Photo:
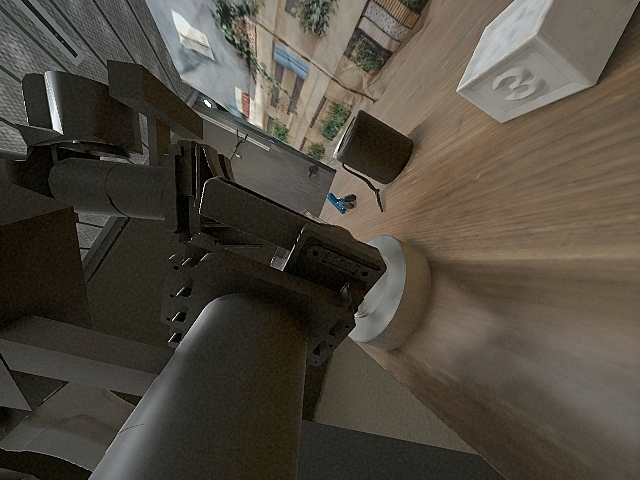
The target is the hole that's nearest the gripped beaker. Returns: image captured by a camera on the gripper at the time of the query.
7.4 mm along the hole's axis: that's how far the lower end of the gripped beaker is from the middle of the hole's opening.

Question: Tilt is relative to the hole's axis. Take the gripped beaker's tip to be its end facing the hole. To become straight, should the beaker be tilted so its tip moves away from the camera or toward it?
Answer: It should be tilted so its tip moves away from the camera.

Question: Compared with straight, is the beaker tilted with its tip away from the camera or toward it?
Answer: It's tilted with its tip toward the camera.

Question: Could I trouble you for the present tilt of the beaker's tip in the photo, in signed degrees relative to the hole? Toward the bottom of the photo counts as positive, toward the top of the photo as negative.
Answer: +8°

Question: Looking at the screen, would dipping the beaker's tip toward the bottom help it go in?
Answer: No

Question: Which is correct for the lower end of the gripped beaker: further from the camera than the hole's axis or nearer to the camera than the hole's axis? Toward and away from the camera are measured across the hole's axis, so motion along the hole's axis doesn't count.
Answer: Nearer

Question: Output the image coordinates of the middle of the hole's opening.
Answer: (366, 283)

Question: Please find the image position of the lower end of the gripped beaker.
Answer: (370, 286)

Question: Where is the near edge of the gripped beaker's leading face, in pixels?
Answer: (384, 290)

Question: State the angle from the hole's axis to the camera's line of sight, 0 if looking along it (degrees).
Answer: 61 degrees

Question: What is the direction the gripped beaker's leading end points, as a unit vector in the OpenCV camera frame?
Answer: [0.87, 0.49, 0.01]

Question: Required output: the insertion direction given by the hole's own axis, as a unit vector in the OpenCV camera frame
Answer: [0.90, 0.38, 0.20]

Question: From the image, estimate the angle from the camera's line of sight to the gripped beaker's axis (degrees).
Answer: 70 degrees

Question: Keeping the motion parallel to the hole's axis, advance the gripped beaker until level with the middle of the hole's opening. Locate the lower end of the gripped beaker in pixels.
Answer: (376, 288)
